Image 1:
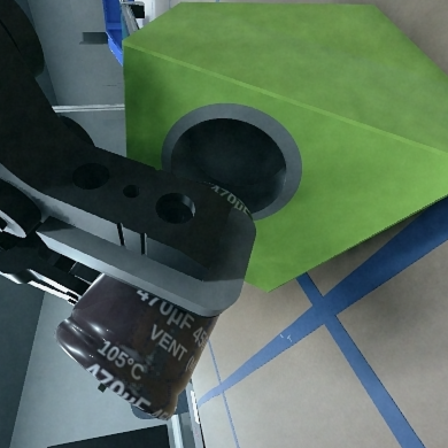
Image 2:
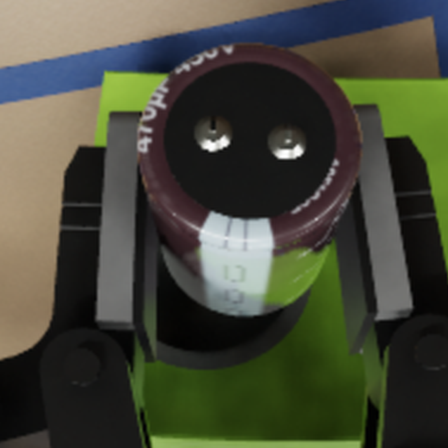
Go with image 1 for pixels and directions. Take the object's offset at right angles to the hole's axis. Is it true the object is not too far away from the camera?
No

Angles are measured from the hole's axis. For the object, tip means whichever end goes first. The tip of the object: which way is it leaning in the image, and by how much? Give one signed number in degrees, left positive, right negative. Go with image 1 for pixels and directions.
-7°
